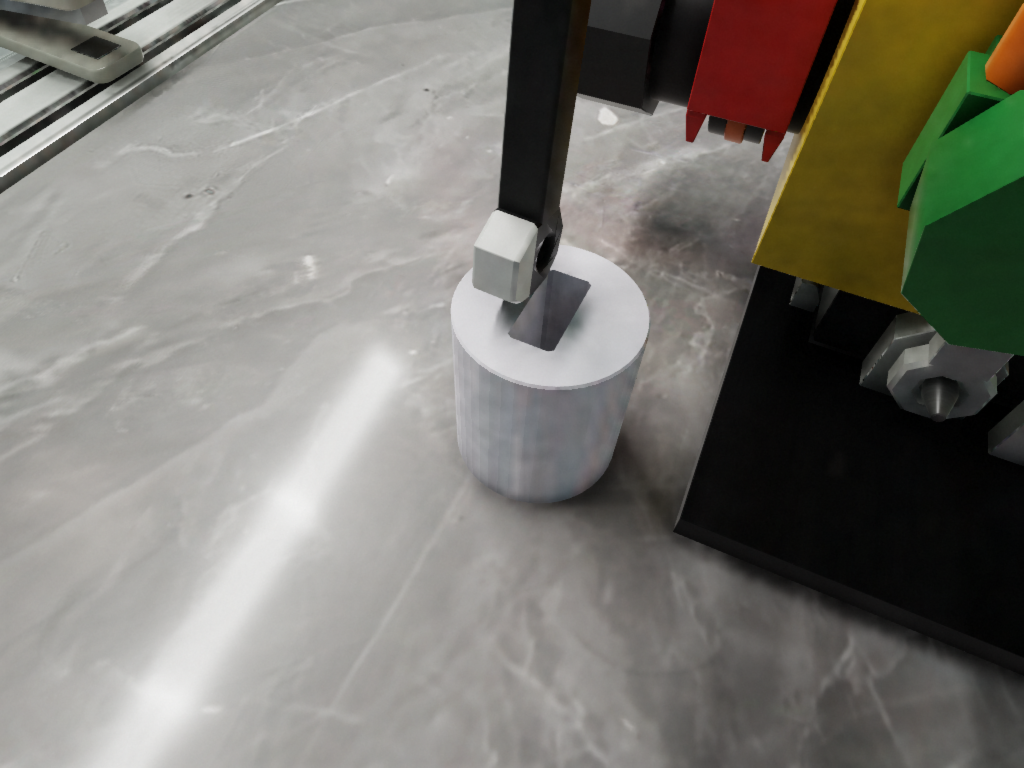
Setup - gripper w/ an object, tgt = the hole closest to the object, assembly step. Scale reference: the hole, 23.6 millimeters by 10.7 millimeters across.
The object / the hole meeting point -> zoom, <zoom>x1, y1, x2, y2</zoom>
<zoom>200, 0, 750, 550</zoom>
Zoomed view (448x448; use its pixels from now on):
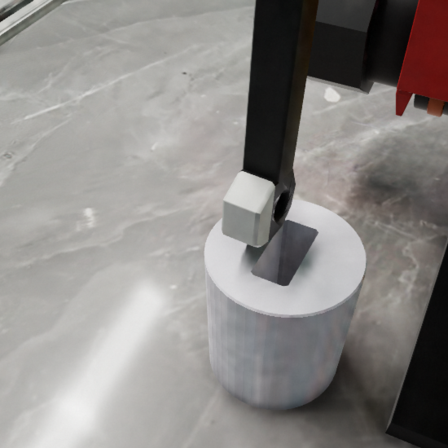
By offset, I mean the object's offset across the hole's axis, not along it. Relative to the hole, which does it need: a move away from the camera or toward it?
toward
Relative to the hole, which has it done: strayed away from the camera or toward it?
away
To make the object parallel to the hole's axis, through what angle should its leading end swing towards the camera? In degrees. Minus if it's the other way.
-5.6
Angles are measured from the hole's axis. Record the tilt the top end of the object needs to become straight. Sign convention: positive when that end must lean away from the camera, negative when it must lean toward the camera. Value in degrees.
-5.6°
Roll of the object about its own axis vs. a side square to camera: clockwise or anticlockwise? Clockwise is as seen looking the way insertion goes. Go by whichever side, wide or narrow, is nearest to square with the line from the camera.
clockwise
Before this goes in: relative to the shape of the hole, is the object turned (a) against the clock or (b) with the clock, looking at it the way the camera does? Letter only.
b
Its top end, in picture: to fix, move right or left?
left
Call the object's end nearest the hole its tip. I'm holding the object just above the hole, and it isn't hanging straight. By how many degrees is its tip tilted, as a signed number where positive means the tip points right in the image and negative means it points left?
-2.2°
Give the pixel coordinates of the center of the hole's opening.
(285, 251)
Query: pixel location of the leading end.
(257, 231)
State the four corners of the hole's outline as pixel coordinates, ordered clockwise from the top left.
(284, 218), (319, 230), (287, 287), (249, 273)
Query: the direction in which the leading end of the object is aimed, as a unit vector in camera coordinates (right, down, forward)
[-0.08, 0.68, 0.73]
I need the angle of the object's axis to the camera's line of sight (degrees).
51.9°
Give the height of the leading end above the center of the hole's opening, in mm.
4.2 mm
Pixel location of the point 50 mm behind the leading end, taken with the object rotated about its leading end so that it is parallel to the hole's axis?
(268, 42)
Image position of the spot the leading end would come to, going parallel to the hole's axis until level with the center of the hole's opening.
(256, 242)
